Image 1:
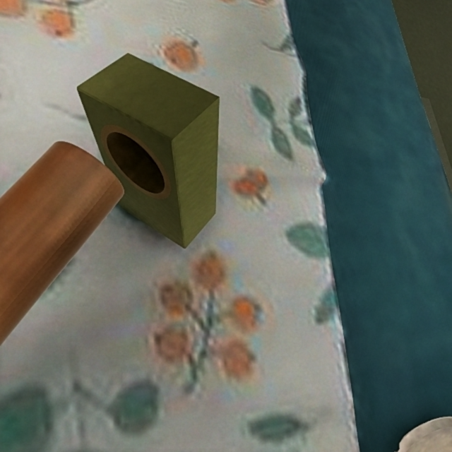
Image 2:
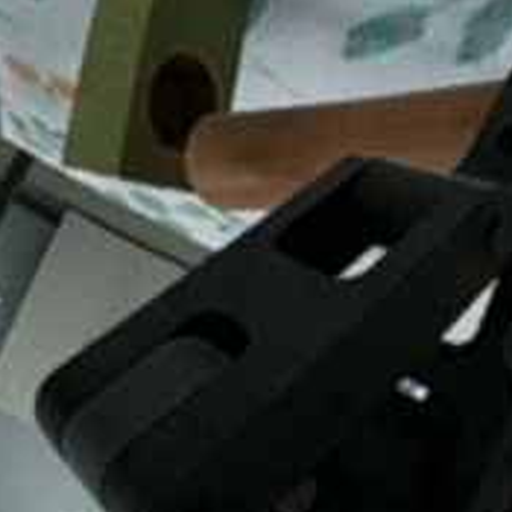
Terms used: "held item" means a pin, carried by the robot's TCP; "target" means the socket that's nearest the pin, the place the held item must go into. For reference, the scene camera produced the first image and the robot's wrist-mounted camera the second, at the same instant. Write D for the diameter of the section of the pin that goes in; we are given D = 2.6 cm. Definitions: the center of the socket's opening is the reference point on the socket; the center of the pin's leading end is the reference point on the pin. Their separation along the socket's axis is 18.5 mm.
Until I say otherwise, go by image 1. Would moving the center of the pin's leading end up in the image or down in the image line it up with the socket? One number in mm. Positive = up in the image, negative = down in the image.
-8.5
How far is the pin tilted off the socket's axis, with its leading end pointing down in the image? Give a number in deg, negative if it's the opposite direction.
-8
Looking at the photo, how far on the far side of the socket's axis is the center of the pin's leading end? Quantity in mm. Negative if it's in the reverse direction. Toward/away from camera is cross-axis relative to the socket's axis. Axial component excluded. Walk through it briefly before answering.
Image 1: leading end at (93, 168), socket at (135, 164)
Image 2: leading end at (216, 161), socket at (184, 103)
Let g be the gap along the axis, d the offset away from image 1's camera, and s the offset downward in image 1
s ≈ -8.5 mm
In image 1 it looks 10.8 mm out along the axis: 0.91 g + 0.42 d + 0.01 s = 10.8
In image 2 it looks 15.4 mm across the axis (down is positive): -0.63 d - 0.78 s = 15.4
Solving: g = 18.4 mm, d = -13.9 mm
Answer: -13.9
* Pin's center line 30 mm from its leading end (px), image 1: (29, 241)
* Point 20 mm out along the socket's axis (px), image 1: (98, 197)
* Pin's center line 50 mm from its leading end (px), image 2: (367, 151)
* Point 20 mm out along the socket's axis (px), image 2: (234, 105)
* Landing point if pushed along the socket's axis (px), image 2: (169, 156)
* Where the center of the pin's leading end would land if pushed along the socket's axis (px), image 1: (132, 135)
